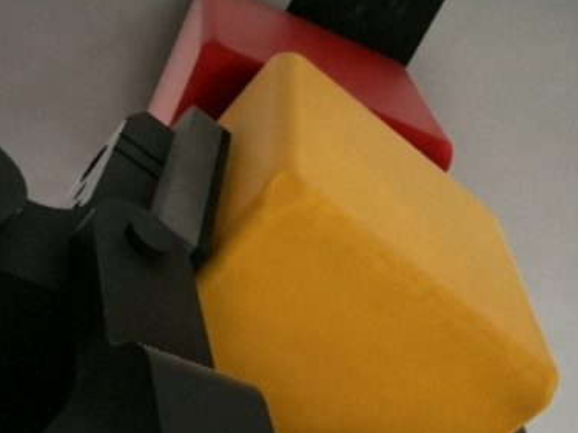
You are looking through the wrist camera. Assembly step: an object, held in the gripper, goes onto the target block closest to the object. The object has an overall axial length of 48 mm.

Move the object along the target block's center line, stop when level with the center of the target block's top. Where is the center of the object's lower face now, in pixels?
(300, 216)
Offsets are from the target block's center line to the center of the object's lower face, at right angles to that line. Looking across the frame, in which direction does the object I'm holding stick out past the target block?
To the right.
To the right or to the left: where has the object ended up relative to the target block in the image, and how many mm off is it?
To the right, 3.5 mm
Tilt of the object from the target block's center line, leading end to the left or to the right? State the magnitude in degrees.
Right, 5°
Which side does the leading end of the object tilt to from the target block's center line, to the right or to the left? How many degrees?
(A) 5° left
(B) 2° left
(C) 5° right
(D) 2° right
C
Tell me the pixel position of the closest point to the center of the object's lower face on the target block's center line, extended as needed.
(282, 229)
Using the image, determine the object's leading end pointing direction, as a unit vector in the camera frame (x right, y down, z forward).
[0.00, -0.52, 0.85]
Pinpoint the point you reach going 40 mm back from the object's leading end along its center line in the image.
(306, 374)
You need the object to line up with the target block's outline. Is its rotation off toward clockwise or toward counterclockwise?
It's off toward clockwise.
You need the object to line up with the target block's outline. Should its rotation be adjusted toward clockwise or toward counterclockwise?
It should be adjusted toward counterclockwise.
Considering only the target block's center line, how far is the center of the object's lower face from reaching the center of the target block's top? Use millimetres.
4.2 mm
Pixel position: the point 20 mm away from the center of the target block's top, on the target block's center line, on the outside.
(291, 277)
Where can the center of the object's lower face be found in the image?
(303, 228)
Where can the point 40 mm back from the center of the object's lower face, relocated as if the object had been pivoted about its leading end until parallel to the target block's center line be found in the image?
(334, 370)
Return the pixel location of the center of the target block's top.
(280, 217)
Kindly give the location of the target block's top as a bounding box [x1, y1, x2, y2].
[106, 45, 461, 357]
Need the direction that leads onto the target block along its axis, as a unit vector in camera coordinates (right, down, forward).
[-0.10, -0.51, 0.86]
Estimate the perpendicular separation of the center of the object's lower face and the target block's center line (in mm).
3.5 mm
